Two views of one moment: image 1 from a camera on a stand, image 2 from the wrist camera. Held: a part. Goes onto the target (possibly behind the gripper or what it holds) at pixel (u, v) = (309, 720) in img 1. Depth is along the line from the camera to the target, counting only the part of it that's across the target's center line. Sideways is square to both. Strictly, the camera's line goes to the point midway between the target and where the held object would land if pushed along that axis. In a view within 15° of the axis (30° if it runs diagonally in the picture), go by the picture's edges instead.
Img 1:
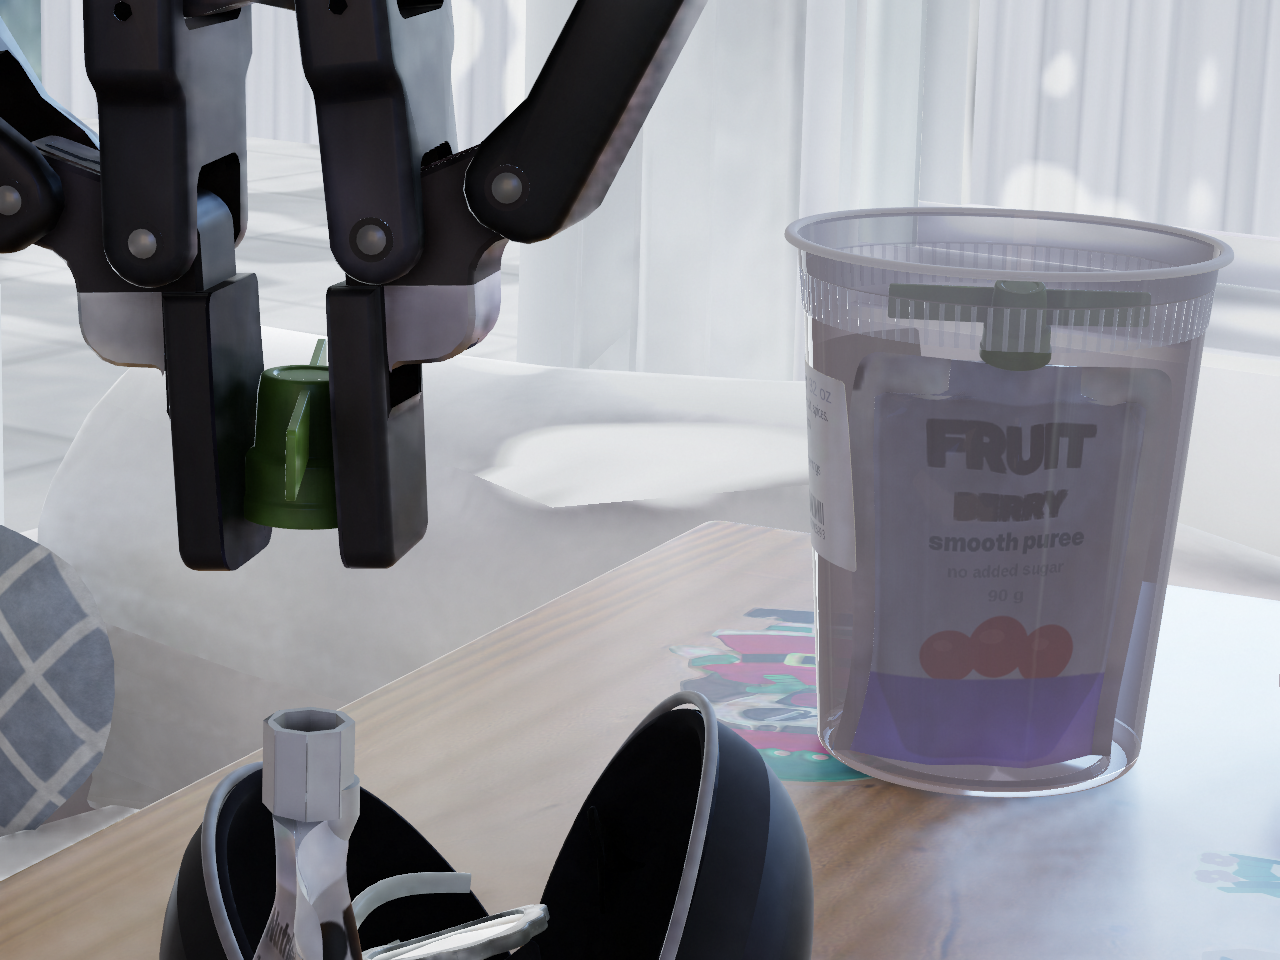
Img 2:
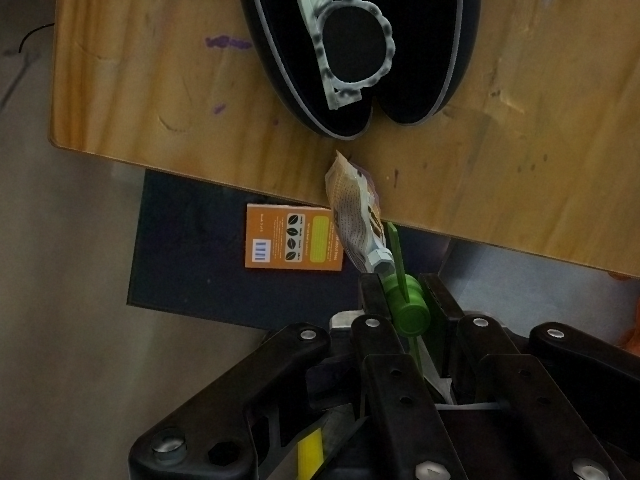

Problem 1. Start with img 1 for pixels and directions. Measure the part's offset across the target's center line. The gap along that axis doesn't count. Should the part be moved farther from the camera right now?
No

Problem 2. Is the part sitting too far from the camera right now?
Yes

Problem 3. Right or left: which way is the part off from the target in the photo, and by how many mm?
Left, 0.7 mm
